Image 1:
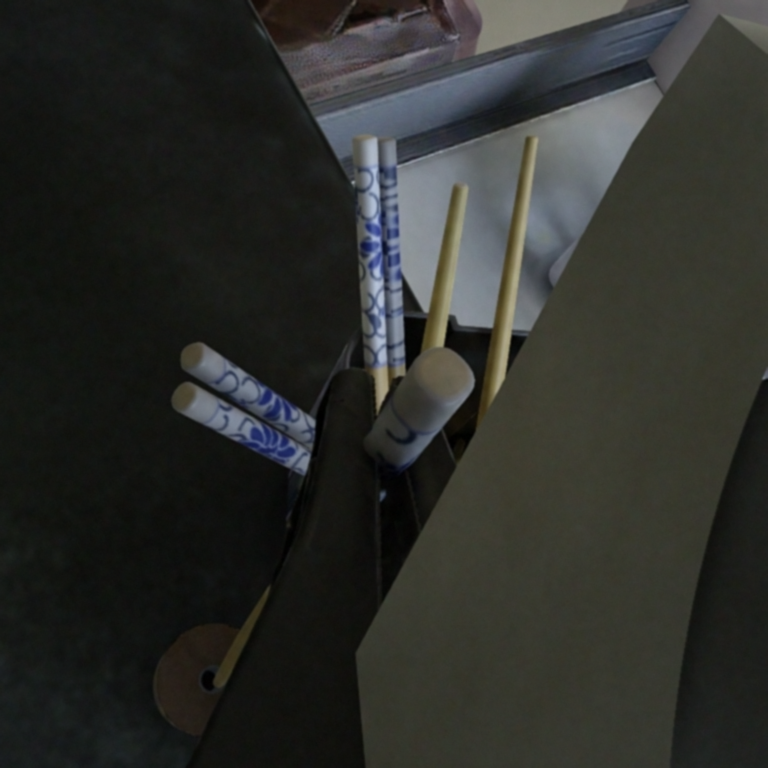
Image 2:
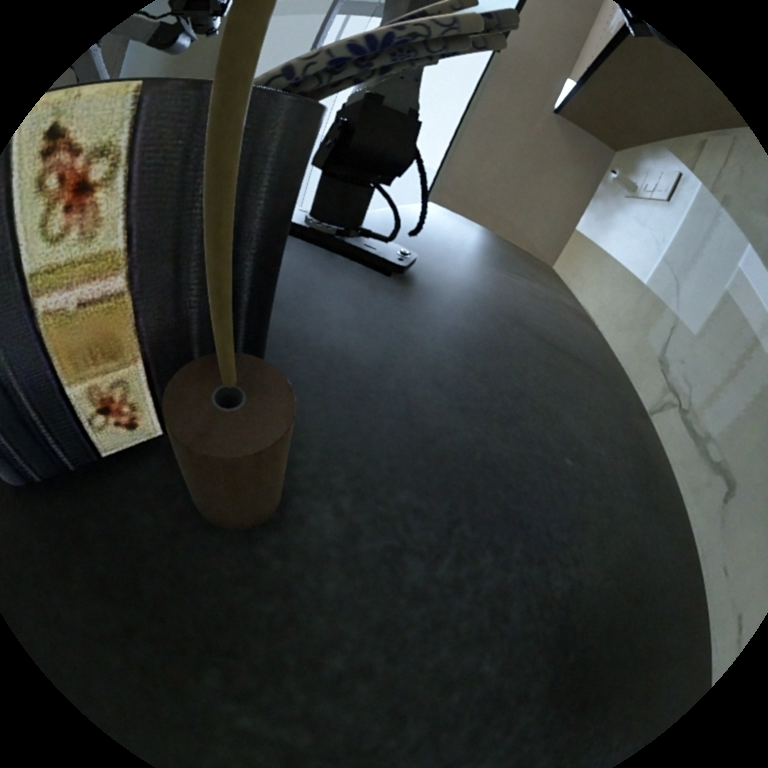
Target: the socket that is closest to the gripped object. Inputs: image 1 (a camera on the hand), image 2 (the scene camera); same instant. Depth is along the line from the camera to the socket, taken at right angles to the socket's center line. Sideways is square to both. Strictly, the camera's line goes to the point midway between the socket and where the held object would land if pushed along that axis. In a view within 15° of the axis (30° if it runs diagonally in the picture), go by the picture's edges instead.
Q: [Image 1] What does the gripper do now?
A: Tilt the gripped object's rear end 6 degrees toward the bottom of the picture, pivoting on its leading end. Shift the gripped object 2 mm left and 1 mm toward the top of the picture. Then guide it straight in.
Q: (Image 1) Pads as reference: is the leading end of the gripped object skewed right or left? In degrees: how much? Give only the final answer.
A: 0 degrees
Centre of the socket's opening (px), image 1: [212, 679]
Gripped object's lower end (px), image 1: [218, 682]
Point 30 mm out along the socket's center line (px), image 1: [220, 677]
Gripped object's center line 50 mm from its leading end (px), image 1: [234, 659]
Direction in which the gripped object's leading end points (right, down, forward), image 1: [-0.25, 0.42, 0.87]
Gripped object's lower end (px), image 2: [229, 383]
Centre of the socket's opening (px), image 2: [228, 397]
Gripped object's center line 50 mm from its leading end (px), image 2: [220, 179]
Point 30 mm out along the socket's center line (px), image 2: [230, 296]
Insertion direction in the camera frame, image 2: [-0.34, 0.70, 0.63]
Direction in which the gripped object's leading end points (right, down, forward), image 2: [-0.26, 0.66, 0.70]
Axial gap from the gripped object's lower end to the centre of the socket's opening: 3 mm
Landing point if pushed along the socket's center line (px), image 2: [230, 391]
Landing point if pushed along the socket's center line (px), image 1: [217, 682]
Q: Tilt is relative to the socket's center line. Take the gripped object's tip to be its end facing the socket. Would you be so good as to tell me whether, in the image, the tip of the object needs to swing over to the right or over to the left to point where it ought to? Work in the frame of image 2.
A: It needs to swing 6° over to the left.
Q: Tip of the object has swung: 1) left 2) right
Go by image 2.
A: 2
